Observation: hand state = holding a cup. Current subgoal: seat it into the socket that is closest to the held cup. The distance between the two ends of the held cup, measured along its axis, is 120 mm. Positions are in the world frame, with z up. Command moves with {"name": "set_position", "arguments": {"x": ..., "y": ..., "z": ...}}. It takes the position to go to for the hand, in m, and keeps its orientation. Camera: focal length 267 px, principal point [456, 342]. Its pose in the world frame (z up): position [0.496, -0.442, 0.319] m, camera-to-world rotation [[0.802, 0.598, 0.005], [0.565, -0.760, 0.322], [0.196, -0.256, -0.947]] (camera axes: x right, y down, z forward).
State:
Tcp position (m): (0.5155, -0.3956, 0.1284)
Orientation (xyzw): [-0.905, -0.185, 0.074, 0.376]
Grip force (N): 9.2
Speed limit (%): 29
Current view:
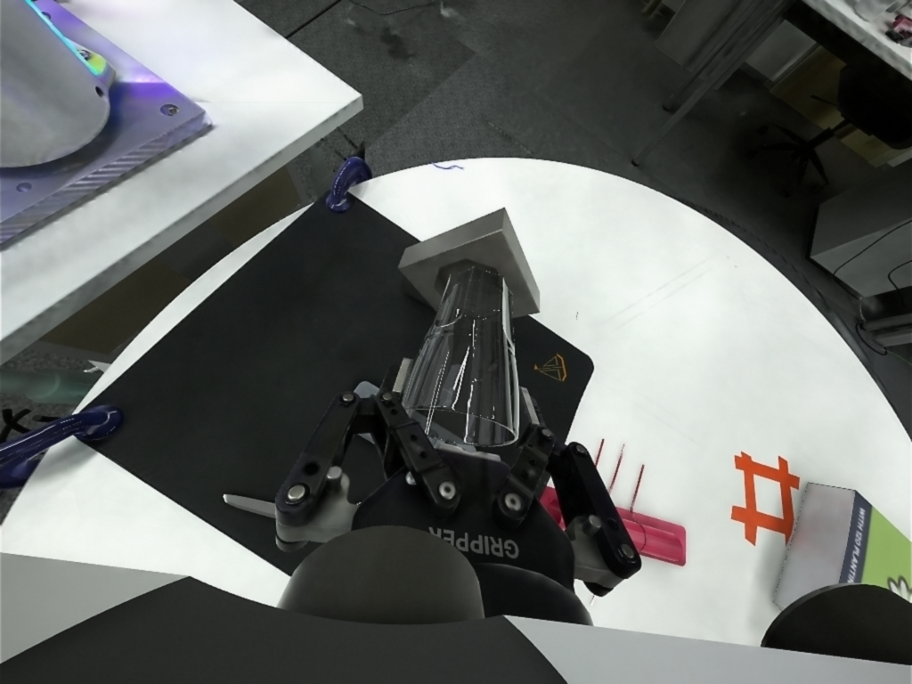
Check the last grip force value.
9.2 N
